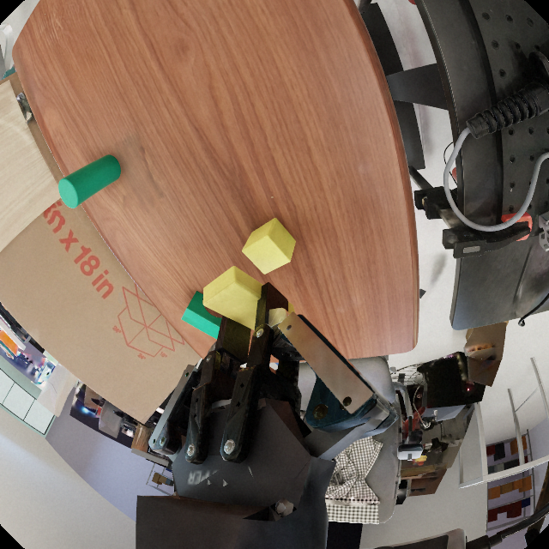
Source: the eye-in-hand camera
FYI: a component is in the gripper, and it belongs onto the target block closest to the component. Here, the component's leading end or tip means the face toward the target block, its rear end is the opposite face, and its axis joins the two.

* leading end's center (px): (250, 296)
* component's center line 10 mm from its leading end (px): (252, 308)
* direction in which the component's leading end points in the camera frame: [-0.14, -0.74, 0.66]
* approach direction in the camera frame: [0.21, -0.64, 0.74]
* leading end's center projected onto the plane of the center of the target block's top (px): (265, 259)
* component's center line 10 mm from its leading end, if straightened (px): (246, 307)
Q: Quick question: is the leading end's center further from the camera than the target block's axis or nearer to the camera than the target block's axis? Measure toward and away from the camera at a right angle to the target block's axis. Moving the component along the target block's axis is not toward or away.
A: further
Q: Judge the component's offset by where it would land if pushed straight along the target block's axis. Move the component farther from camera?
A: No
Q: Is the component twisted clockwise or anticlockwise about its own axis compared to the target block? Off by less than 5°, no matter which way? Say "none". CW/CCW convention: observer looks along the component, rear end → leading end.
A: none
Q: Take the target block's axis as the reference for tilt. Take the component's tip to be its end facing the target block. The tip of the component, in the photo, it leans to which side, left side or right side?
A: left
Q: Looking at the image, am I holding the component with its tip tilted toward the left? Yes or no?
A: Yes
